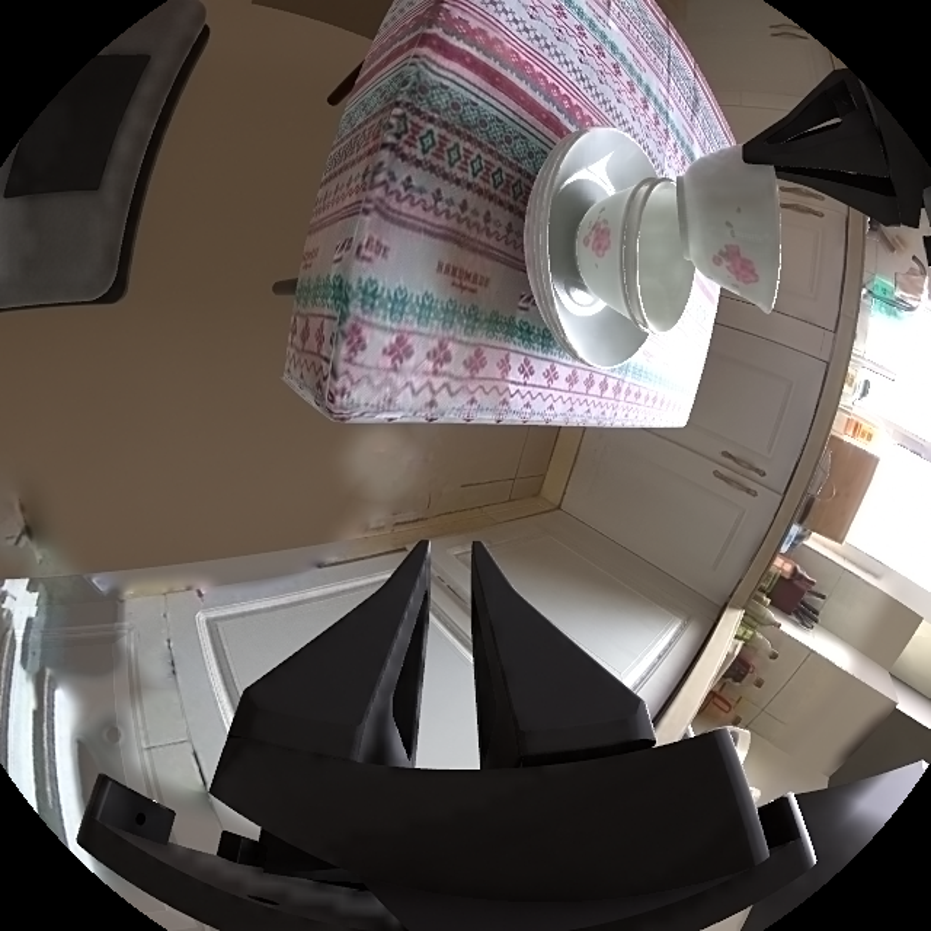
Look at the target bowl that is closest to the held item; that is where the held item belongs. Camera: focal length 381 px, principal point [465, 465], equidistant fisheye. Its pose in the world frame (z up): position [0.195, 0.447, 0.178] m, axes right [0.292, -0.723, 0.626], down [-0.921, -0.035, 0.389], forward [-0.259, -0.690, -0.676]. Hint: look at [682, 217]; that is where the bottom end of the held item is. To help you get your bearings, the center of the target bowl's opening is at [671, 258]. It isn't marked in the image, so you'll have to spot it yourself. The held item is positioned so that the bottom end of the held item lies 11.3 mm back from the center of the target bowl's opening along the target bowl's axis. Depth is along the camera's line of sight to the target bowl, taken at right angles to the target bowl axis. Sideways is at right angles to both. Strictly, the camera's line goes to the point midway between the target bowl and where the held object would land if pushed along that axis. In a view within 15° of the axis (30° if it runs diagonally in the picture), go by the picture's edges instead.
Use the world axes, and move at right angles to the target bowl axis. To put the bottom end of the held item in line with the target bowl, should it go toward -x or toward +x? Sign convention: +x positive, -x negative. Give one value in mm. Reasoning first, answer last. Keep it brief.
Move toward the bottom of the picture ≈ 27.9 mm, along [-0.87, -0.49, 0.00]
Move away from the viewer ≈ 10.1 mm, along [0.49, -0.87, 0.00]
x: 27.9 × -0.87 + 10.1 × 0.49 = -19.3 mm
Answer: -19.3
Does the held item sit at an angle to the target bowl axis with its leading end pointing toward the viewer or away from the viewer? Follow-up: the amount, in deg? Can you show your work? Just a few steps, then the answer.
If it were straight, the held item would be seen about 70° from end-on
It's seen about 85° from end-on
Its tail end leans 85 - 70 = 15° away from the viewer, so its leading end points toward the viewer
Answer: toward, 15°
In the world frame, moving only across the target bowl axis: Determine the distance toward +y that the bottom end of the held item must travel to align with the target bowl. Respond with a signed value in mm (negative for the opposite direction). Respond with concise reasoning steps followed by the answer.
Move toward the bottom of the picture ≈ 27.9 mm, along [-0.87, -0.49, 0.00]
Move away from the viewer ≈ 10.1 mm, along [0.49, -0.87, 0.00]
y: 27.9 × -0.49 + 10.1 × -0.87 = -22.5 mm
Answer: -22.5
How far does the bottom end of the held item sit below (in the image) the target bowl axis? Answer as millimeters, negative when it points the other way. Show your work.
Leading end at [682, 217], target bowl at [671, 258]
Gap along the axis ≈ 11.3 mm
Pushed straight in, it lands at [665, 216]
Its miss has a component of 41.7 px toward the top of the picture
Scale that way ≈ 1.49 px/mm
Offset = 41.7 / 1.49 = 28.0 mm
Answer: -28.0
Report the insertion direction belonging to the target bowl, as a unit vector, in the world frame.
[0.00, 0.00, -1.00]
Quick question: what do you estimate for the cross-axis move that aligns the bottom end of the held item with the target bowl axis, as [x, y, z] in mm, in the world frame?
[-19.4, -22.5, 0.0]
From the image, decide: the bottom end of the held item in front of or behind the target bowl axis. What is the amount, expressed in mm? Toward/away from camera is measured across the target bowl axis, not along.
Hard to tell from this view: somewhere between 19.0 mm in front and 8.0 mm in front. I'd look again from closer, or from another side.
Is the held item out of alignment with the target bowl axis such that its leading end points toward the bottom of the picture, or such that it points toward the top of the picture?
down
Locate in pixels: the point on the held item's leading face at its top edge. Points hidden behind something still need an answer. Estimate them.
[678, 175]
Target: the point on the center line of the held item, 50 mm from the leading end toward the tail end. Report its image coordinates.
[762, 224]
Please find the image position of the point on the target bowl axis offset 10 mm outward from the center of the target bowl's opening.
[685, 260]
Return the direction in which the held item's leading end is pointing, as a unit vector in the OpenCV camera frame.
[-0.79, -0.21, 0.57]
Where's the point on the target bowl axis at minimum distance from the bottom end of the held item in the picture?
[687, 260]
